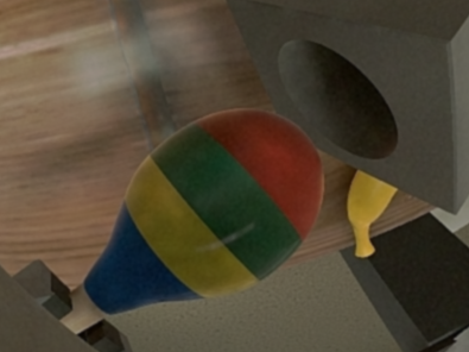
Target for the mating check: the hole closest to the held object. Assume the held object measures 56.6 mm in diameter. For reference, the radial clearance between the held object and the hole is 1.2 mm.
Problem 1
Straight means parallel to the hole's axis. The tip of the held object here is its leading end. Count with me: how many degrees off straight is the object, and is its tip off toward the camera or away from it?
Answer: 5 degrees, toward the camera.
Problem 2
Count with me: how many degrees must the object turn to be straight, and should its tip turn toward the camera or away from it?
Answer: 5 degrees, away from the camera.
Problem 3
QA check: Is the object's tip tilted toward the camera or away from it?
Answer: The tip is tilted 5° toward the camera.
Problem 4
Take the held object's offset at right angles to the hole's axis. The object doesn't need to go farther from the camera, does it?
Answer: Yes, it does.
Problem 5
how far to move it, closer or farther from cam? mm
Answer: farther, 3.7 mm
